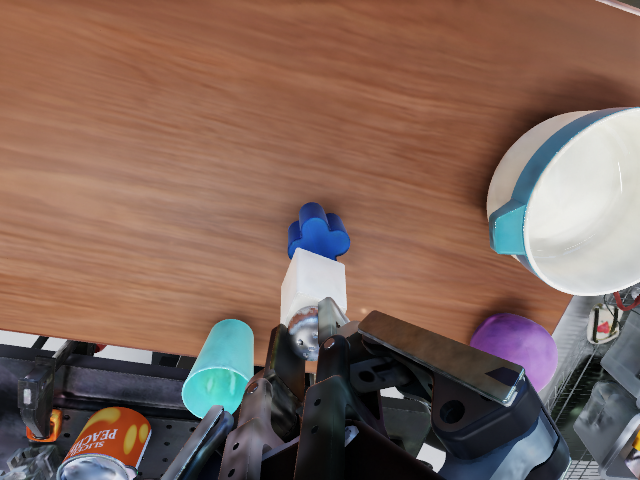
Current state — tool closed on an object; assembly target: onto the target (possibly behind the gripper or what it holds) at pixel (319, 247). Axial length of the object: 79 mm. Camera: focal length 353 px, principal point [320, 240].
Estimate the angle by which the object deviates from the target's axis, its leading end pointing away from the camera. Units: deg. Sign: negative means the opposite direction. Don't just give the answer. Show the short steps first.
Leading end at [312, 275]
50 mm back along its center line: [312, 314]
If it were straight, that would be at [318, 316]
The difference has a component of 3.1 px toward the camera
At about 1.57 px/mm, that's 3.1 / 1.57 = 2.0 mm
Its back end leans asin(2.0 / 50) = 2° that way, so its leading end points away from the camera
Final answer: +2
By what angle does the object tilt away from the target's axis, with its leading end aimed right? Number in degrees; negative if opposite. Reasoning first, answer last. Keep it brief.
Leading end at [312, 275]
50 mm back along its center line: [312, 314]
If it were straight, that would be at [318, 316]
The difference has a component of 5.8 px left
At about 1.84 px/mm, that's 5.8 / 1.84 = 3.2 mm
Its back end leans asin(3.2 / 50) = 4° that way, so its leading end points right
Final answer: +4
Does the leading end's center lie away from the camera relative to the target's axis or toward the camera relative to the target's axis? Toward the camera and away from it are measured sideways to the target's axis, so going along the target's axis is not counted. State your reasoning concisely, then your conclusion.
Leading end at [312, 275], target at [319, 247]
Gap along the axis ≈ 8.8 mm
Pushed straight on, it lands at [311, 269]
Its miss has a component of 20.4 px away from the camera
Scale that way ≈ 1.32 px/mm
Offset = 20.4 / 1.32 = 15.5 mm
Final answer: Away
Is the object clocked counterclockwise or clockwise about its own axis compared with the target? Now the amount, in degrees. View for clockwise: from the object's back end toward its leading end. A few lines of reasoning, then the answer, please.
Across its leading end, its midline runs from [288, 266] to [336, 283]
Matched to the target, that would run from [290, 262] to [334, 287]
So it's rolled about 11° counterclockwise
Final answer: Counterclockwise, 11°
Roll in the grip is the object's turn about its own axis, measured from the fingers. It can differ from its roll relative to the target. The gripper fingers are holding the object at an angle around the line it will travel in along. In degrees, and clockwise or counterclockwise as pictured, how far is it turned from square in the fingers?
34 degrees, counterclockwise
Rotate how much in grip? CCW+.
-34°
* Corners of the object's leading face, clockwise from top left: [297, 246], [345, 263], [327, 302], [280, 286]
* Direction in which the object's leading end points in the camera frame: [-0.01, -0.33, 0.94]
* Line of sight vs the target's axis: 23°
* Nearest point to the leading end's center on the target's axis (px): [320, 252]
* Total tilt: 4°
